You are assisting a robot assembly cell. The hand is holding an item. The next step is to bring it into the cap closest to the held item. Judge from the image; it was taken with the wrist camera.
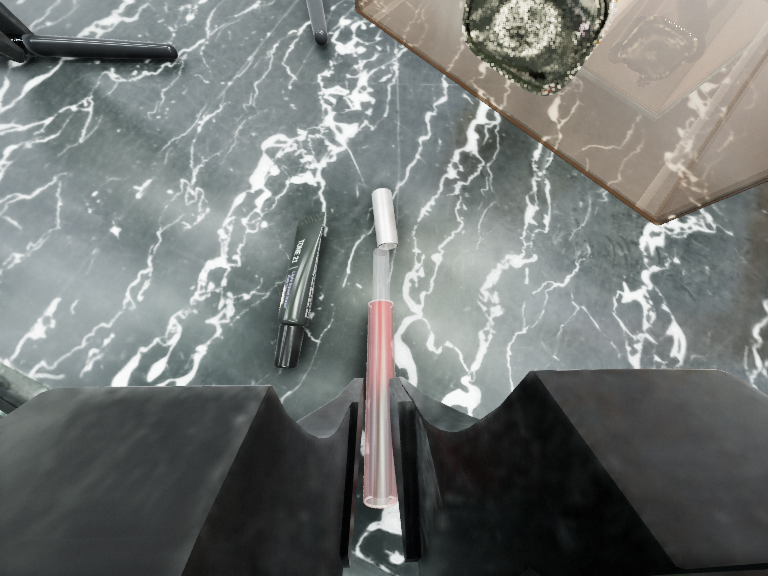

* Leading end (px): (381, 251)
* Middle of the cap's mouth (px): (387, 246)
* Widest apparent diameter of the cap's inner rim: 18 px
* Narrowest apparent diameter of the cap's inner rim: 7 px
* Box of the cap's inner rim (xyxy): [379, 243, 396, 249]
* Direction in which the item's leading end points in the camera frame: [0.00, -0.90, 0.43]
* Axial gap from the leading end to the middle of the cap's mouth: 4 mm
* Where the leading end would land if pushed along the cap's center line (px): (380, 246)
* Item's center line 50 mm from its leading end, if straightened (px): (389, 328)
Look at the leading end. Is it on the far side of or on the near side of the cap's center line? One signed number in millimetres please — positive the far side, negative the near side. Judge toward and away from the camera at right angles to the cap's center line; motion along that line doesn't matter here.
-2
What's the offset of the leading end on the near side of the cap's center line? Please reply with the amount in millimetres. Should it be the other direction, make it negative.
2
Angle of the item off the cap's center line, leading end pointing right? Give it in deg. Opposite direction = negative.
5
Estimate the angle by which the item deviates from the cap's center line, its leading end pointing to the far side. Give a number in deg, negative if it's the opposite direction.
14
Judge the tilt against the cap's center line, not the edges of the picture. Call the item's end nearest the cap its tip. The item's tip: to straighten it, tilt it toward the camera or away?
Toward, by 14°.
